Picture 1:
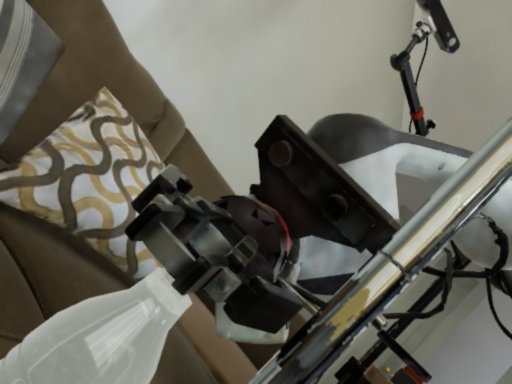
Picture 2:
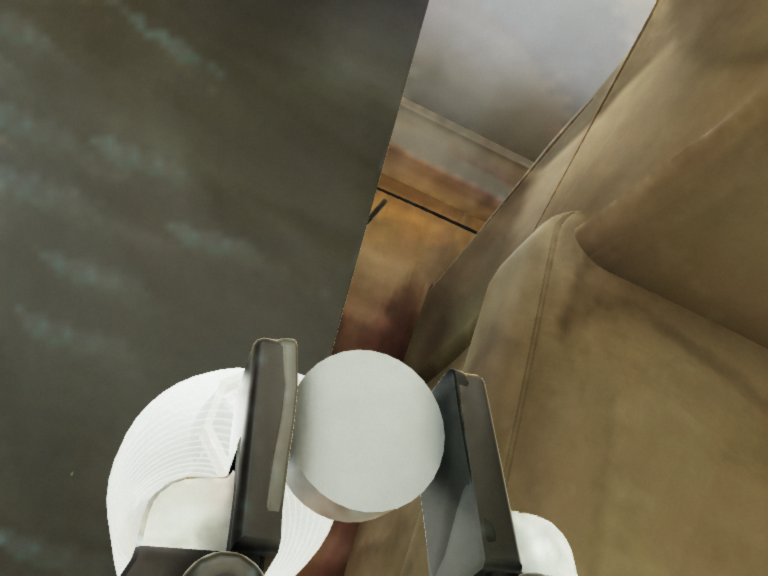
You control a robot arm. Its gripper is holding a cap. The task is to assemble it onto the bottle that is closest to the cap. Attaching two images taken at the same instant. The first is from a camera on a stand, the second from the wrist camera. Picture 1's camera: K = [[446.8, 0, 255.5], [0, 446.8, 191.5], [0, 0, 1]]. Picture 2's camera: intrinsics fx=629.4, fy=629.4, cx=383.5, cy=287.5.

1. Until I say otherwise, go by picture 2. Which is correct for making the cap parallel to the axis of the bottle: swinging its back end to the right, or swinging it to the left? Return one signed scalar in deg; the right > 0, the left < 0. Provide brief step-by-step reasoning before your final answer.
Leading end at (350, 442)
10 mm back along its center line: (366, 429)
If it were straight, that would be at (366, 428)
The difference has a component of 0.3 px to the left
At about 5.23 px/mm, that's 0.3 / 5.23 = 0.1 mm
Its back end leans asin(0.1 / 10) = 1° that way, so its leading end points to the right
Answer: 1

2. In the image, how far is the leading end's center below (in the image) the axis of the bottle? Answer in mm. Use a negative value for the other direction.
3.5
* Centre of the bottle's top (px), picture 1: (175, 285)
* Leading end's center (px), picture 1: (160, 258)
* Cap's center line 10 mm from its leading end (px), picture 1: (175, 245)
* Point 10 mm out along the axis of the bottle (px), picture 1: (190, 270)
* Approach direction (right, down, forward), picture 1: [-0.73, 0.67, -0.13]
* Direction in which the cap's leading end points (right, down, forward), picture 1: [-0.73, 0.67, -0.14]
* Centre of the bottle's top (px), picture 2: (269, 421)
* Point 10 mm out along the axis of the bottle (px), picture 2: (279, 405)
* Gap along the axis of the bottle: 2.8 mm
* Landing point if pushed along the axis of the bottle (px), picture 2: (346, 446)
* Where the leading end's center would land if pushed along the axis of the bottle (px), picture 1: (156, 262)

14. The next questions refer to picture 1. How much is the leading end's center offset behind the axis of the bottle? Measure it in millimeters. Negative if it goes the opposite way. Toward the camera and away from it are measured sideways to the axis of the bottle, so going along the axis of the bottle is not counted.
6.5

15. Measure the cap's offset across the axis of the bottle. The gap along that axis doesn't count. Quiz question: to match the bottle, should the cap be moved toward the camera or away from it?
Toward it
